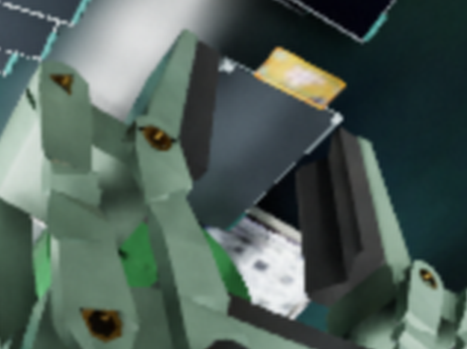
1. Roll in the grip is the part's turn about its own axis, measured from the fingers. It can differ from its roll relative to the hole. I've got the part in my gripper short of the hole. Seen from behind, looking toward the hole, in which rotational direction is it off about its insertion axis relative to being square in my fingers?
Counter-clockwise

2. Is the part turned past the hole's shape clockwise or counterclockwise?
counterclockwise

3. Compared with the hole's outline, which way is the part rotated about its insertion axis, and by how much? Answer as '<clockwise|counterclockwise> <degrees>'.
counterclockwise 19

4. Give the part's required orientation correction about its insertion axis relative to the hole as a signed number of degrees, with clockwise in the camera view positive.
19°

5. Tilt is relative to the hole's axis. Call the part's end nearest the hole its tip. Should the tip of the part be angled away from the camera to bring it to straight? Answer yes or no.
no

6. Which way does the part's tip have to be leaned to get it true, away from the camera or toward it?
Toward

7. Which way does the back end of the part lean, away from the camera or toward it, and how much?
Toward the camera, 6 degrees.

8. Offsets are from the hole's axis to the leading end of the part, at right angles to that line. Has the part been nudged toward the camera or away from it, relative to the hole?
Away from it

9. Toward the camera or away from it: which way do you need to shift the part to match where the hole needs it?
Toward
